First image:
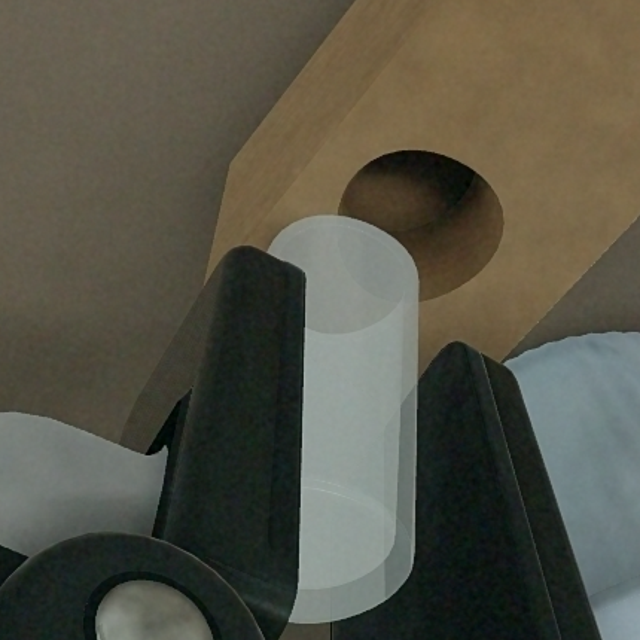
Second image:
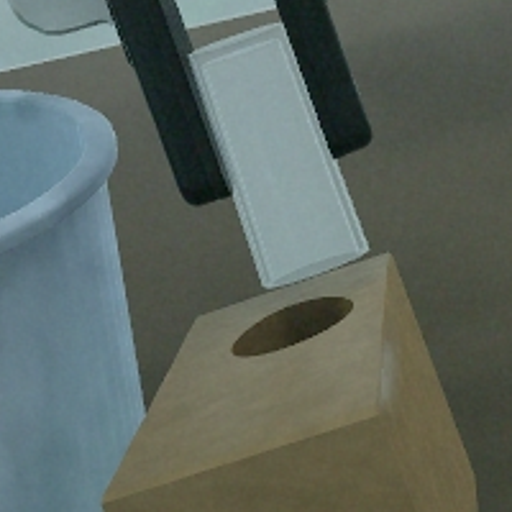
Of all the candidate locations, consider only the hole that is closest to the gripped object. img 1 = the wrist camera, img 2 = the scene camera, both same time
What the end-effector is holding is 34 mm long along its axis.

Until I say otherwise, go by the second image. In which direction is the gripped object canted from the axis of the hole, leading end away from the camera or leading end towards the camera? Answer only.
towards
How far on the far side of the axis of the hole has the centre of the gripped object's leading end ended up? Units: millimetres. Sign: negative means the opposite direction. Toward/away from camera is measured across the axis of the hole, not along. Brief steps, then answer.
The second image: leading end at (316, 267), hole at (292, 324)
The first image: leading end at (338, 280), hole at (417, 228)
Let g be the gap along the axis, d the offset away from the second image's camera, and s the offset to the right in the second image
s ≈ 6.0 mm
In the second image it looks 6.1 mm out along the axis: 0.96 g + 0.29 d - 0.01 s = 6.1
In the first image it looks -9.1 mm across the axis (right is positive): -0.64 d - 0.77 s = -9.1
Solving: g = 4.3 mm, d = 7.0 mm
Answer: +7.0
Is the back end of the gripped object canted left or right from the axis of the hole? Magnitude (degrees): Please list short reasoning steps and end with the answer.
Leading end at (316, 267)
30 mm back along its center line: (246, 68)
If it were straight, that would be at (240, 70)
The difference has a component of 6.5 px right
At about 7.16 px/mm, that's 6.5 / 7.16 = 0.9 mm
Its back end leans asin(0.9 / 30) = 2° that way, so its leading end points left
Answer: right, 2°
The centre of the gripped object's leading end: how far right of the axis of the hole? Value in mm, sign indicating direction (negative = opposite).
+6.0
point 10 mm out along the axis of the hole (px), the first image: (428, 273)
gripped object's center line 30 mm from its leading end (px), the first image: (313, 511)
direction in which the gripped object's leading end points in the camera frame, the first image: [0.05, -0.48, 0.87]
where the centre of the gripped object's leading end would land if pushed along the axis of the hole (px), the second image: (326, 295)
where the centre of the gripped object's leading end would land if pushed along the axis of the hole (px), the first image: (337, 261)
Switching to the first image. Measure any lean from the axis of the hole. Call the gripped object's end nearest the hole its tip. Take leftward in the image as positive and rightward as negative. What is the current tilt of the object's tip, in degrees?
-6°
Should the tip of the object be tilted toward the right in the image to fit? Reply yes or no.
no
